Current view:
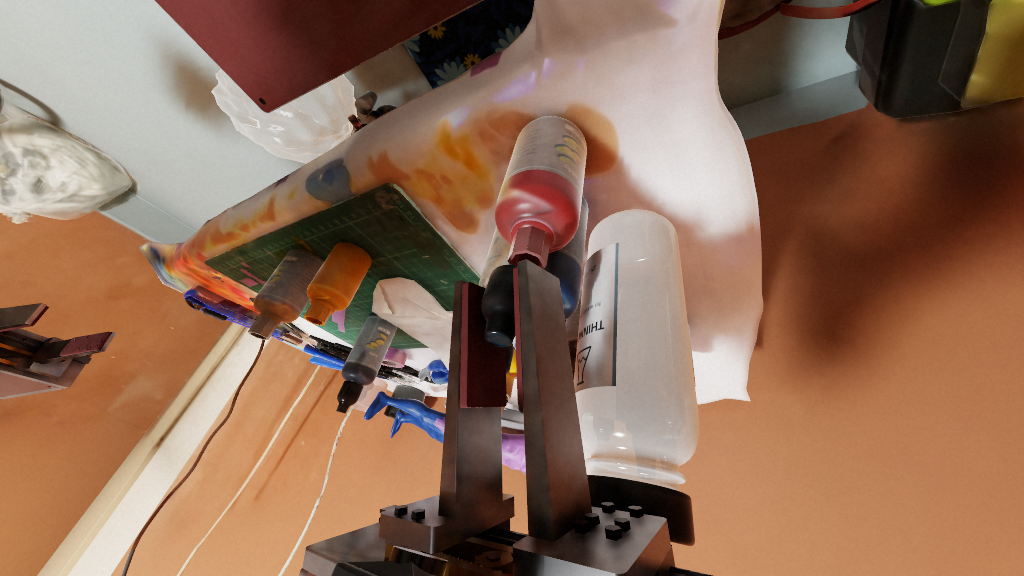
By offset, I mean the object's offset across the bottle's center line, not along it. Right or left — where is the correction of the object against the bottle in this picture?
Right
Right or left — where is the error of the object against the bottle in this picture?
Left
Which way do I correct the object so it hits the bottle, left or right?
right
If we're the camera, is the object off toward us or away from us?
away from us
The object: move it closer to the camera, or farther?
Closer
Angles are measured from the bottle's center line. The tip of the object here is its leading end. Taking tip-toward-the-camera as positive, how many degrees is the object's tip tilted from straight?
-5 degrees
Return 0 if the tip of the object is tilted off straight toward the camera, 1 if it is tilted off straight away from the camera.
1
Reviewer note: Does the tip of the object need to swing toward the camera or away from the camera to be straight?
The tip needs to swing 5° toward the camera.
